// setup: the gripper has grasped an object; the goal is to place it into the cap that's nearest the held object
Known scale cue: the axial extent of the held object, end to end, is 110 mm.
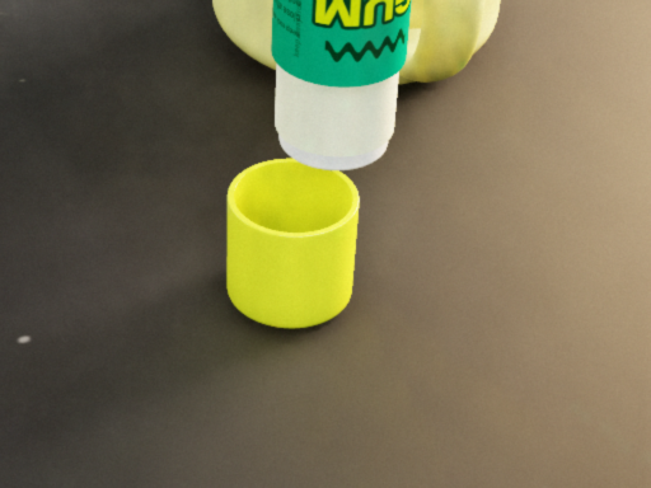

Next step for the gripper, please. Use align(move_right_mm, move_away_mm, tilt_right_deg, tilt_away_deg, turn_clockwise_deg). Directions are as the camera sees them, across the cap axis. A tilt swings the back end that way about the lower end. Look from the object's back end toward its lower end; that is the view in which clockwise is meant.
align(-8.5, -1.0, 0, -1, 0)
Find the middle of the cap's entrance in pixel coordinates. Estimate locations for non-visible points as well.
(293, 196)
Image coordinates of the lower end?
(333, 141)
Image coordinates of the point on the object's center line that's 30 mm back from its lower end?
(340, 25)
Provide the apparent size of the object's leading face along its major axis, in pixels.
109 px
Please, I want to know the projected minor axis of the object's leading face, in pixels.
60 px
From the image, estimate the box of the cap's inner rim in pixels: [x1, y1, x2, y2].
[234, 162, 352, 232]
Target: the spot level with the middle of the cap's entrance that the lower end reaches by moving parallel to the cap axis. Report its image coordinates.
(330, 195)
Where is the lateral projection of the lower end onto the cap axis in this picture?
(295, 141)
